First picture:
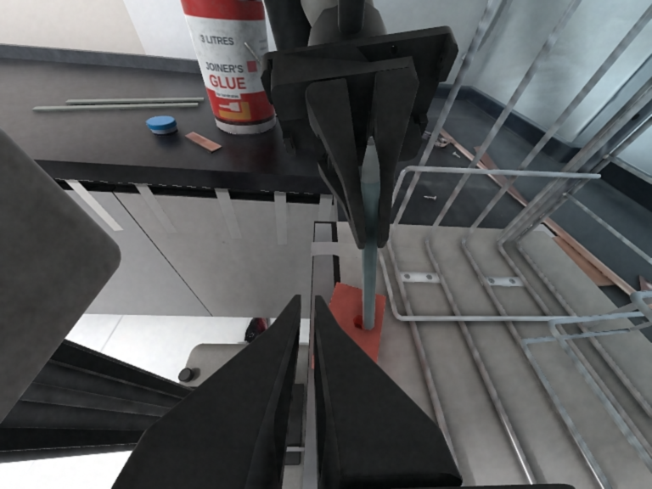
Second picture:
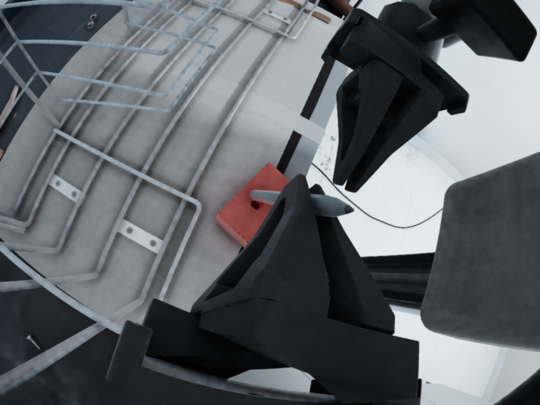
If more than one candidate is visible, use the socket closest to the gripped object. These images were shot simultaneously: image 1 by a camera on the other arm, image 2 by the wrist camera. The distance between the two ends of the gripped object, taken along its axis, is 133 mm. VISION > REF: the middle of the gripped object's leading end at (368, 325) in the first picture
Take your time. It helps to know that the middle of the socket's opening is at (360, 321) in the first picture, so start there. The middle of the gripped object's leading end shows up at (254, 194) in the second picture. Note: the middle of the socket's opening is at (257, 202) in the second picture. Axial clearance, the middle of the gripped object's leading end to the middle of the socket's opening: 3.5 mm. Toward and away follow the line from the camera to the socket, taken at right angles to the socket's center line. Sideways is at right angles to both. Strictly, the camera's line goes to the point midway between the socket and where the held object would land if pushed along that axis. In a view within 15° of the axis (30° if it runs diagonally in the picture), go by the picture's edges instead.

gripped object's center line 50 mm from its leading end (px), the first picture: (369, 279)
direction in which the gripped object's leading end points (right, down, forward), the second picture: [-0.31, -0.07, 0.95]
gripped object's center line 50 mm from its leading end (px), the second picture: (274, 197)
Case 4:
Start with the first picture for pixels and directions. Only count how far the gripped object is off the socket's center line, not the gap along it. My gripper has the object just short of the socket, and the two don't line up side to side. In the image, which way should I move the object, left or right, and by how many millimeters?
Left, 6.5 mm
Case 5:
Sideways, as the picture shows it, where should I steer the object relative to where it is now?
Further left
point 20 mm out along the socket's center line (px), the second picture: (262, 197)
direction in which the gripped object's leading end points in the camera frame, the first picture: [0.11, 0.80, 0.59]
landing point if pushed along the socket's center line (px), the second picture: (253, 195)
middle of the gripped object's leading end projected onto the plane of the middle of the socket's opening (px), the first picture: (367, 326)
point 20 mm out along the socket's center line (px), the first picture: (365, 311)
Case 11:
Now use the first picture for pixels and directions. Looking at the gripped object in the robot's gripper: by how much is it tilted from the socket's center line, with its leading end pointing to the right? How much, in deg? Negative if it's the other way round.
+15
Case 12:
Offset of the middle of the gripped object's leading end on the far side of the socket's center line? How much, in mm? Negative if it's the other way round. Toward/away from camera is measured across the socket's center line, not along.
-0.5
